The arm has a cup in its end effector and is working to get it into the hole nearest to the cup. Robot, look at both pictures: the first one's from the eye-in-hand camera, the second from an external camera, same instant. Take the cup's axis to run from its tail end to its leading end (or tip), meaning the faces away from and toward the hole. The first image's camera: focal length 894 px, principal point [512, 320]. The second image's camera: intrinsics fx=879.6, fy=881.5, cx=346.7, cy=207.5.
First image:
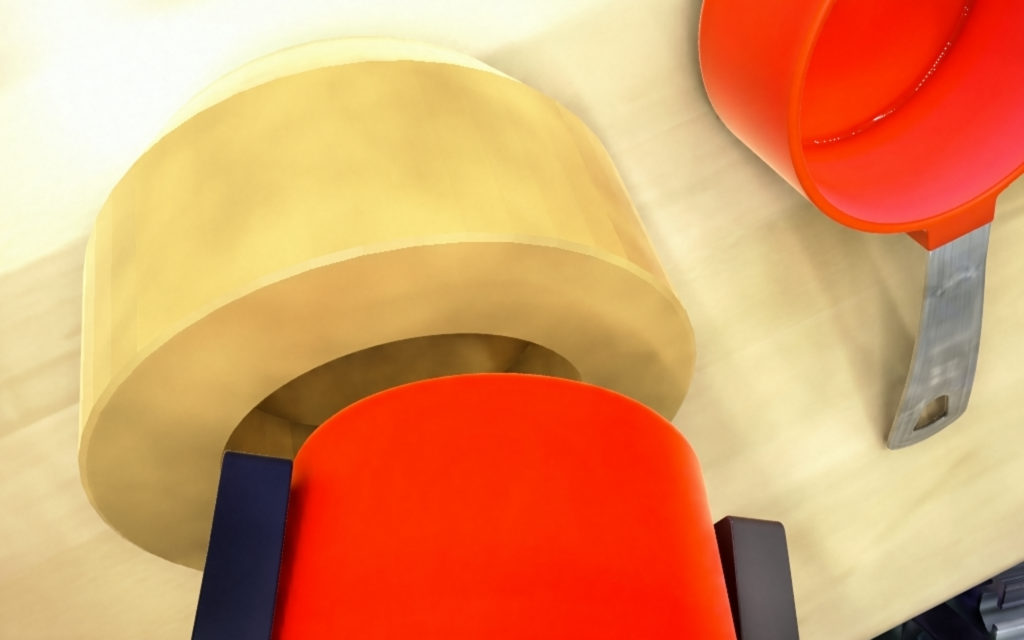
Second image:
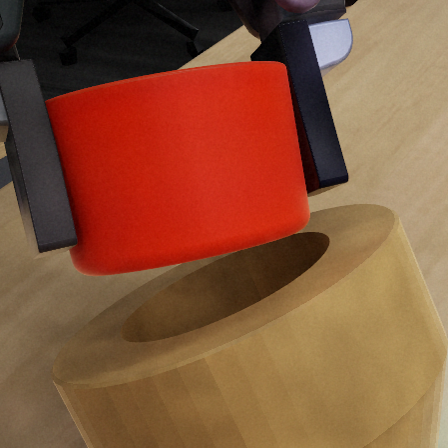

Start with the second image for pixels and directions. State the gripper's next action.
Tilt the cup's tail end 13° left and 7° to the near side, pivoting on its leading end. Shift the cup 3 mm right and 14 mm to the far side. Then slide it straight in.
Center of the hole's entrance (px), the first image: [412, 448]
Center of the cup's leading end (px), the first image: [496, 475]
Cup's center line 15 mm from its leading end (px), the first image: [496, 589]
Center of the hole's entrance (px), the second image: [225, 283]
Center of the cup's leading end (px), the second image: [197, 250]
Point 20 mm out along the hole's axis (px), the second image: [189, 205]
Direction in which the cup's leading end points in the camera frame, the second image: [0.19, 0.98, 0.07]
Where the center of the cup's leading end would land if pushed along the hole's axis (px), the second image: [221, 302]
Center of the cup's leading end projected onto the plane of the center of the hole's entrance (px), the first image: [473, 394]
